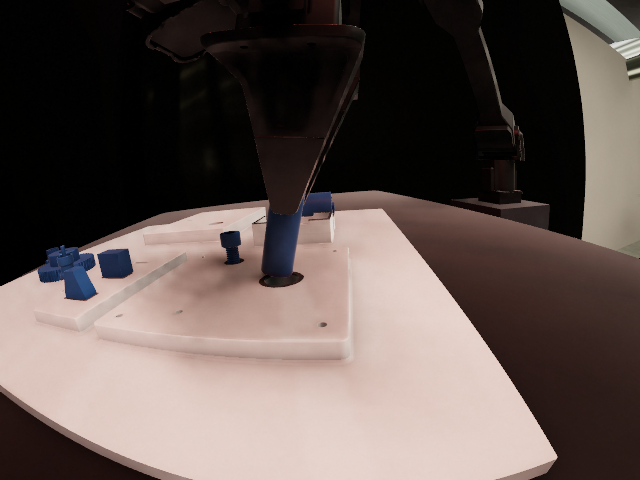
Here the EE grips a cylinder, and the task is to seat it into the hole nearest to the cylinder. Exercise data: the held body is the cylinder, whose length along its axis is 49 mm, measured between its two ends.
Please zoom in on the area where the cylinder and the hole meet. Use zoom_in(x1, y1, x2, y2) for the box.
zoom_in(220, 190, 350, 320)
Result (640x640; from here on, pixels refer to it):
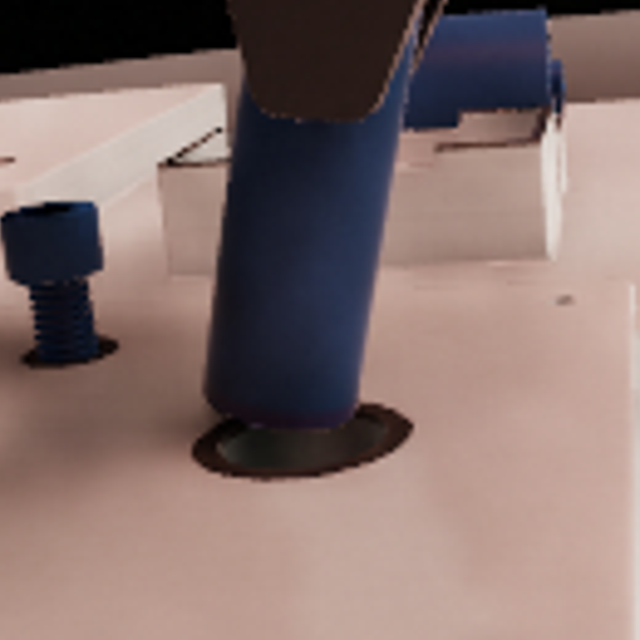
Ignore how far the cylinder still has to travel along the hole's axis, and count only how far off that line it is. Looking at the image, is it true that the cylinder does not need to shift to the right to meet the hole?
No
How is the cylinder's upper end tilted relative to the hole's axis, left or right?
Right
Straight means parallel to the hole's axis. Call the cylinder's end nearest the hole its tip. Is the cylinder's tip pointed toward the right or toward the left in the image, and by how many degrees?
Toward the left, 14°
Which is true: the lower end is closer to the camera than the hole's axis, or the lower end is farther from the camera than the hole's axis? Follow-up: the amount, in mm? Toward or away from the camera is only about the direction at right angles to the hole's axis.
Farther, 4 mm
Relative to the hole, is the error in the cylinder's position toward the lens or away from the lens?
Away from the lens
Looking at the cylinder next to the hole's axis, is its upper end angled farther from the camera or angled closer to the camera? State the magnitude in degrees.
Closer, 4°
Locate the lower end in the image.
(278, 402)
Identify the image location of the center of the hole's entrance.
(302, 436)
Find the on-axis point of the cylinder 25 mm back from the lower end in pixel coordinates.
(312, 165)
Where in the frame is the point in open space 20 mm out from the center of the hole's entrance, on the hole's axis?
(279, 242)
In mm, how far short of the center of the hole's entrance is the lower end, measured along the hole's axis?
2 mm
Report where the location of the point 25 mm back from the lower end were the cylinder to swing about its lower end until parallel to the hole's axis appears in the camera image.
(249, 161)
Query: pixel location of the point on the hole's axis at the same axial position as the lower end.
(299, 413)
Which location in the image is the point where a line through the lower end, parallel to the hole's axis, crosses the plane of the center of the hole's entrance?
(281, 425)
